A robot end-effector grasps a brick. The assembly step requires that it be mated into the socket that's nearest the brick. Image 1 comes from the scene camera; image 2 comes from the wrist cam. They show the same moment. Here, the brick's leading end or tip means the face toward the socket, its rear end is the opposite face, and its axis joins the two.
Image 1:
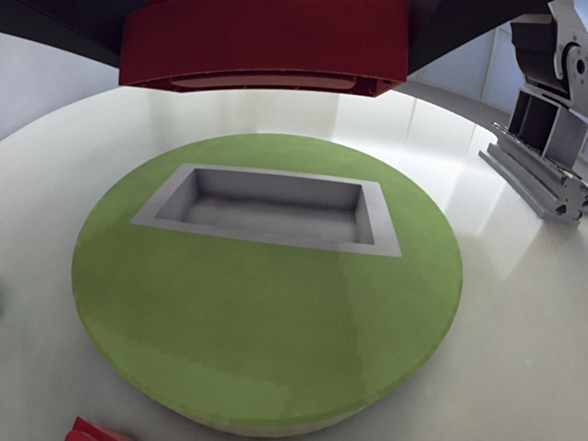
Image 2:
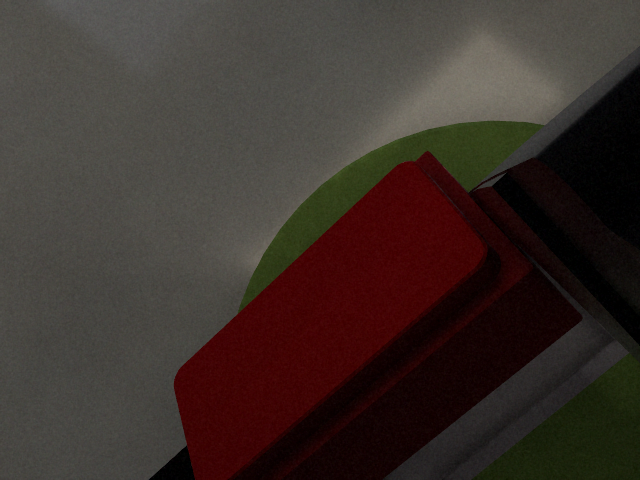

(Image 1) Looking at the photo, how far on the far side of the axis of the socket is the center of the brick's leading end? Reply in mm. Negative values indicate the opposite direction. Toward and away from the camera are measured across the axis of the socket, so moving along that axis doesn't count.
-1
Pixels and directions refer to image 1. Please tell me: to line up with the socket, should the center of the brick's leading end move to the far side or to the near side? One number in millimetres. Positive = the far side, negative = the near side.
1
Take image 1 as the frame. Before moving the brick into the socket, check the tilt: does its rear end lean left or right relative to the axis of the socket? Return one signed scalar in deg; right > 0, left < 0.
2
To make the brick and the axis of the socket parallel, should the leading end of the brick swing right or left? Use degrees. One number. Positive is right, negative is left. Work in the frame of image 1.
2
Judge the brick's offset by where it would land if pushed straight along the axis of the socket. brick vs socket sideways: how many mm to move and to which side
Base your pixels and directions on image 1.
3 mm, right
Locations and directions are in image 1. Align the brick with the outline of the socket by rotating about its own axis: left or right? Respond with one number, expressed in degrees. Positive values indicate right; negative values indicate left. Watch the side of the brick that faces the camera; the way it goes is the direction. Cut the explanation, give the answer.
2
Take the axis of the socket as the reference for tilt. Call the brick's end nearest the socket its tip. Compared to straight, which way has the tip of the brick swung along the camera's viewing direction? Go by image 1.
Toward the camera
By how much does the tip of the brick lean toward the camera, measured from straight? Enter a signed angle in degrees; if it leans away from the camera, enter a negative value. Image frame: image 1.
17°
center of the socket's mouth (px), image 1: (266, 198)
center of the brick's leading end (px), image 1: (258, 81)
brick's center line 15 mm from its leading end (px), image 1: (262, 27)
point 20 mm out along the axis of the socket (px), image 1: (267, 138)
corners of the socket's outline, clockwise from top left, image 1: (194, 168), (361, 184), (374, 245), (153, 218)
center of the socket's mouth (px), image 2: (451, 374)
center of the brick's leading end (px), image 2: (389, 370)
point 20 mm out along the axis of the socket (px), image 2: (422, 364)
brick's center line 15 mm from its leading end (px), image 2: (340, 343)
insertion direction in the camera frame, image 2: [0.46, 0.27, 0.84]
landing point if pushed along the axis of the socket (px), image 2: (448, 387)
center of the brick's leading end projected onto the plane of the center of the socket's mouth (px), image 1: (258, 200)
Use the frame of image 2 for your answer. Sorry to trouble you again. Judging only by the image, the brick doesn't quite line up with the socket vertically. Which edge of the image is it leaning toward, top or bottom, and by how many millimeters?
Bottom, 3 mm
